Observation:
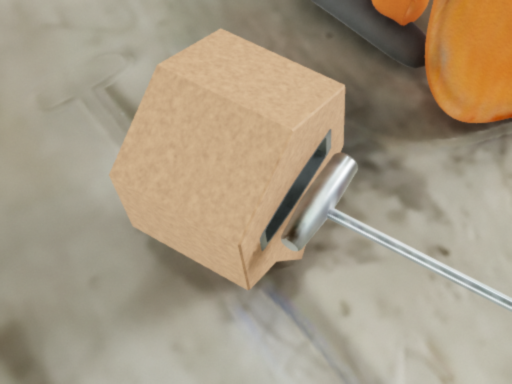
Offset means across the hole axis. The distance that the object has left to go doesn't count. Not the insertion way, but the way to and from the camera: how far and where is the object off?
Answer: 5 mm too close to the camera
